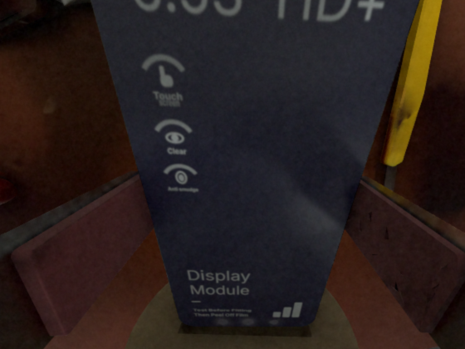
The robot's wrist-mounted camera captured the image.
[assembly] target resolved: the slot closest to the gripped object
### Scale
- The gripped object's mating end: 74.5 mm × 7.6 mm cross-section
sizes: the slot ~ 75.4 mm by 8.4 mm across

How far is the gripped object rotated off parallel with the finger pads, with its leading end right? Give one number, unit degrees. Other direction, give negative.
-0.4
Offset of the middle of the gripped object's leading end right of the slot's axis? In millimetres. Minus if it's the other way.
1
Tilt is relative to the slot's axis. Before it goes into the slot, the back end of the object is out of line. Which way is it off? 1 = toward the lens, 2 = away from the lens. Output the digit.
1
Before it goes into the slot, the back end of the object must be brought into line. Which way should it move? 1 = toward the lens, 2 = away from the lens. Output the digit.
2
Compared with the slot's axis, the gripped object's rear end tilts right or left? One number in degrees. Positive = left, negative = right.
0.7
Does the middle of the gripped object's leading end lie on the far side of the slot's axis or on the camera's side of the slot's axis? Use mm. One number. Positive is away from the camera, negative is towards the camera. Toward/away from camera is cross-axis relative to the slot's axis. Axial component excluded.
2
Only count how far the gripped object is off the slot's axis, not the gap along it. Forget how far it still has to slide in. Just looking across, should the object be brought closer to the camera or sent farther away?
closer
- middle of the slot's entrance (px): (245, 327)
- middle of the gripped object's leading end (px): (247, 320)
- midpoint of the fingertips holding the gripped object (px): (251, 202)
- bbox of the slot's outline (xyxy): [178, 319, 310, 337]
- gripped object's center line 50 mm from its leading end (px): (249, 261)
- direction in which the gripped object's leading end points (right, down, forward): [-0.05, 0.86, 0.50]
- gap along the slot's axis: 4 mm
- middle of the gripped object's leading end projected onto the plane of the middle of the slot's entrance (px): (247, 324)
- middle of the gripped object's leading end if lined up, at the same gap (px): (246, 323)
